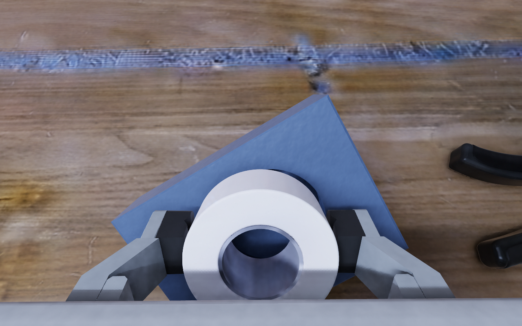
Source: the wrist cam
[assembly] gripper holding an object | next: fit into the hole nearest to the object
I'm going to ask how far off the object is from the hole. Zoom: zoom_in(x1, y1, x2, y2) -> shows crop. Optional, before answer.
zoom_in(100, 100, 310, 310)
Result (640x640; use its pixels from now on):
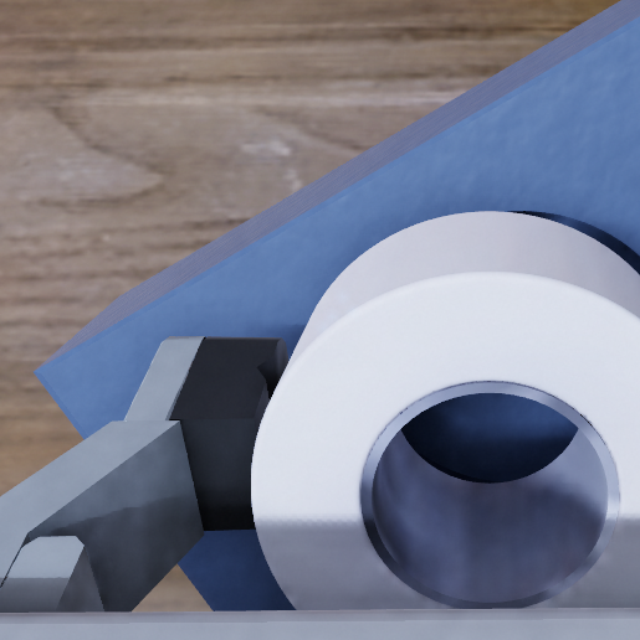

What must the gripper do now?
Shift the object 5 mm right and 6 mm away from the camera. Then slide it straight in.
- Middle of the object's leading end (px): (489, 397)
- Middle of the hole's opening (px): (519, 376)
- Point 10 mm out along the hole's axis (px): (522, 404)
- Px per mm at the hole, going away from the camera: 5.9
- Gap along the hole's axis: 20 mm
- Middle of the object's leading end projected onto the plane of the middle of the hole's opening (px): (487, 343)
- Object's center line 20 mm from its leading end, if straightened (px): (491, 472)
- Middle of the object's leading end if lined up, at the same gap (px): (525, 434)
